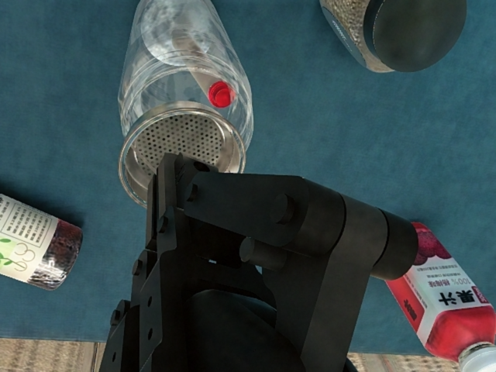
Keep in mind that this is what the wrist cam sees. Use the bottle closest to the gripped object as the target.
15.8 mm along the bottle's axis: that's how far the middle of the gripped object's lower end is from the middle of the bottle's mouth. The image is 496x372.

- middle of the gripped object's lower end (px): [179, 148]
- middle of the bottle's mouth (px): [189, 129]
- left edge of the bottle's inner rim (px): [128, 134]
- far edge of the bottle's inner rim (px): [193, 179]
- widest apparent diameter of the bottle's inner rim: 119 px
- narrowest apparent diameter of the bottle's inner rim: 107 px
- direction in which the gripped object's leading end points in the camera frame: [-0.27, -0.59, 0.76]
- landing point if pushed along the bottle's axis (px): [178, 131]
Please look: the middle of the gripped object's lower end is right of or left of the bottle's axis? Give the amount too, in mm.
5.2 mm left
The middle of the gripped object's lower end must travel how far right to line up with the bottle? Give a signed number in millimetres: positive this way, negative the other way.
5.2
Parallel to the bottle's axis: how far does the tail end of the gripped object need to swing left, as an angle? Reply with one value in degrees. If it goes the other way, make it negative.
6
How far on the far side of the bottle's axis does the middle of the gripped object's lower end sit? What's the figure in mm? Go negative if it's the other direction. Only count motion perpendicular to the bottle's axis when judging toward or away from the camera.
0.8
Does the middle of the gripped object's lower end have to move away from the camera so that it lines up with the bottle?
no
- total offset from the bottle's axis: 5.2 mm
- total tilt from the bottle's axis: 7°
